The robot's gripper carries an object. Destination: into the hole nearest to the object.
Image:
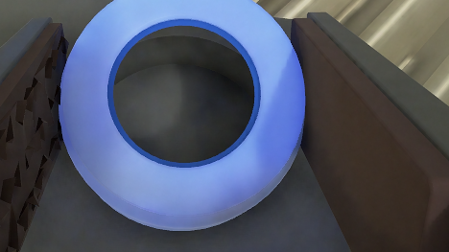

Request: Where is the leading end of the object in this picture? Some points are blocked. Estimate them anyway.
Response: (180, 115)
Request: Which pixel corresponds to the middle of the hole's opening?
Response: (178, 121)
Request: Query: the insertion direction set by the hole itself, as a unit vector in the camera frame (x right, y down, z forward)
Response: [-0.01, 0.50, 0.87]
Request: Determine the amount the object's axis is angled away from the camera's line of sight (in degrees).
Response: 11.3
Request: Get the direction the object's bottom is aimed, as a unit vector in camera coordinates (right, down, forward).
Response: [-0.02, 0.26, 0.97]
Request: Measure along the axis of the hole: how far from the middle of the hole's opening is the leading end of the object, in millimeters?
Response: 9 mm
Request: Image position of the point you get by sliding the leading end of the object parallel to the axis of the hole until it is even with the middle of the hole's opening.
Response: (179, 133)
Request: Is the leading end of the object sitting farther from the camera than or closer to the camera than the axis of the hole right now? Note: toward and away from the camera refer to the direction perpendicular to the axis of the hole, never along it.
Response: Closer
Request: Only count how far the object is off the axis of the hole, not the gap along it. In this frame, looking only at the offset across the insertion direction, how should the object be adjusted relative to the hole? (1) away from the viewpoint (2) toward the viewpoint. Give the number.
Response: 1
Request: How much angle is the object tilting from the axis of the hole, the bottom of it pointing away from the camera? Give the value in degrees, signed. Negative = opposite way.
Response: 14.6
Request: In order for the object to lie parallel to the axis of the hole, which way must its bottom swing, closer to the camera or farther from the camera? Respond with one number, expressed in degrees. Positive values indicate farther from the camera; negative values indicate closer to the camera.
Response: -14.6
